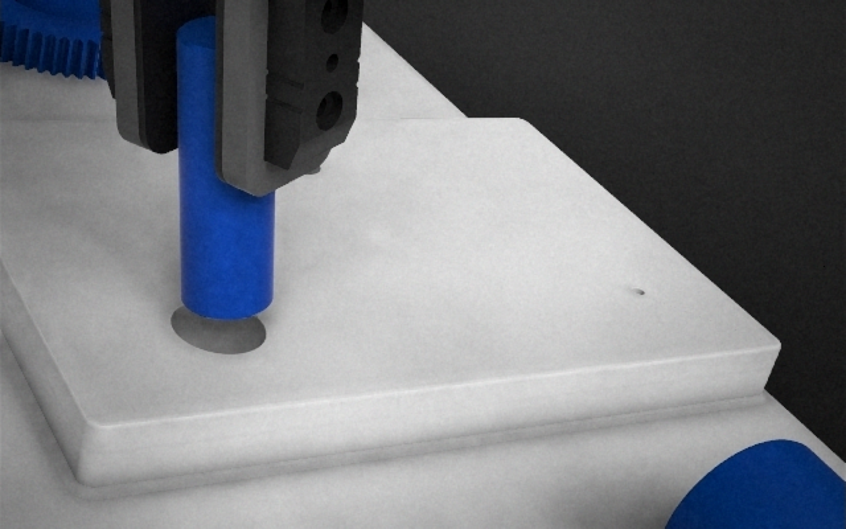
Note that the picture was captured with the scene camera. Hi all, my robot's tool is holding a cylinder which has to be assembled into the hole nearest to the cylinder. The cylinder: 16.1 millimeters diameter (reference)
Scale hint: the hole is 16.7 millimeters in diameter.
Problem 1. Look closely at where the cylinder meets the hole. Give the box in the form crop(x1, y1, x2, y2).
crop(70, 180, 350, 460)
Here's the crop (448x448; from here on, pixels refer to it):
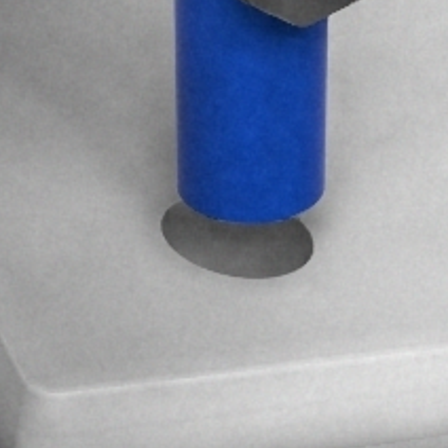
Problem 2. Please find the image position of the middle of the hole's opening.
(238,233)
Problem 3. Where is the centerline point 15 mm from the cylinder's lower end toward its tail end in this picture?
(251,67)
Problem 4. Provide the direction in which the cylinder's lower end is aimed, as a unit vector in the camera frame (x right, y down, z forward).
[-0.07, 0.87, 0.50]
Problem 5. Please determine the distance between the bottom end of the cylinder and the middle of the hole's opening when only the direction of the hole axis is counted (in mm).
6.4
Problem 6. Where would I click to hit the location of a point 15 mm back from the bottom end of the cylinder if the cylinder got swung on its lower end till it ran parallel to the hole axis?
(275,69)
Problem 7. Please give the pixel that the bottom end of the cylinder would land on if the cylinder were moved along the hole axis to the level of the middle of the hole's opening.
(241,236)
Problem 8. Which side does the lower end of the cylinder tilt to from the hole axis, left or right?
Right
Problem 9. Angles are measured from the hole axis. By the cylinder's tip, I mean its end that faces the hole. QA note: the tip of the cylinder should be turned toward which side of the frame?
Left
